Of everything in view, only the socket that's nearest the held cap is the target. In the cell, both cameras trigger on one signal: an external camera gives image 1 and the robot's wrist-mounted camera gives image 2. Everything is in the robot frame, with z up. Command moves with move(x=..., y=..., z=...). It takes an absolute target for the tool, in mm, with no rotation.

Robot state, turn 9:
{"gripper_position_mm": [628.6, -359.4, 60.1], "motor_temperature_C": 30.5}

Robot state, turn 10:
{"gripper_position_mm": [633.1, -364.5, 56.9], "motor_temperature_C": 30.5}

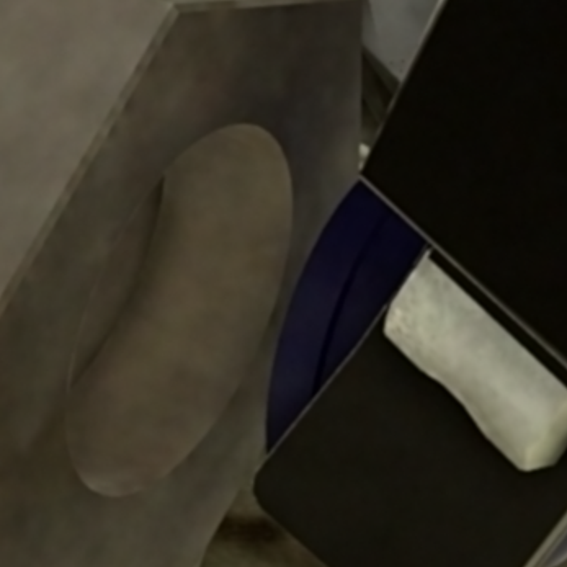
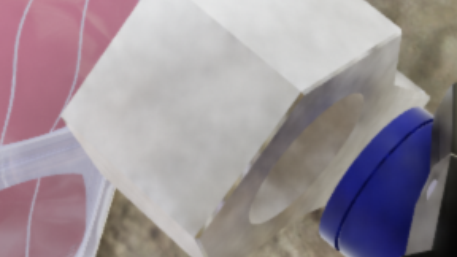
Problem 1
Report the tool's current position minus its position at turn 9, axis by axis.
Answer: [4.5, -5.1, -3.2]
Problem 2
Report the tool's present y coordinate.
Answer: -364.5 mm
